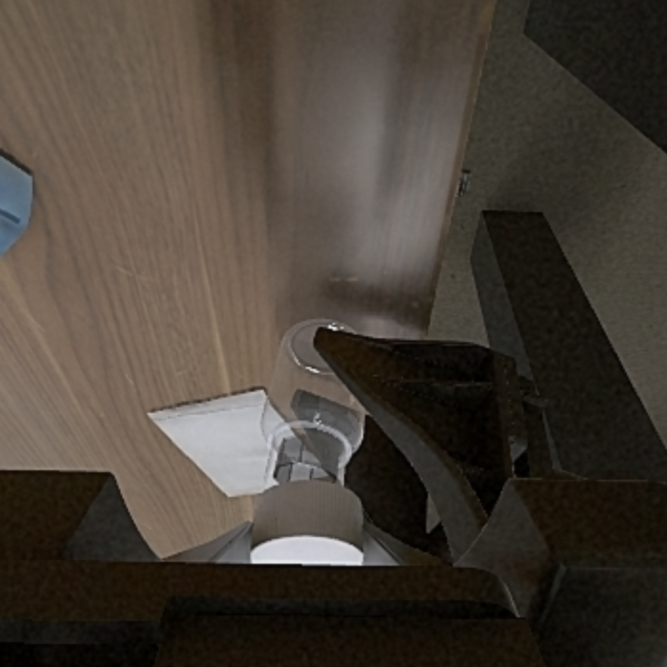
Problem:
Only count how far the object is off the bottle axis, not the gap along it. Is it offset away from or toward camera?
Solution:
Toward
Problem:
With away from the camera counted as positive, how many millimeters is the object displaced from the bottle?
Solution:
-17.6 mm
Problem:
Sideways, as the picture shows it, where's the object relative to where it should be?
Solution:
Too far right
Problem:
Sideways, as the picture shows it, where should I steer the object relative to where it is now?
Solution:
Further left
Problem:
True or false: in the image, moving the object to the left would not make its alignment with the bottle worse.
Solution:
True
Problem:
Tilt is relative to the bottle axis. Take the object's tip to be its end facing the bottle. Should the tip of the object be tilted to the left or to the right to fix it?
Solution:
The tip should be tilted to the right.
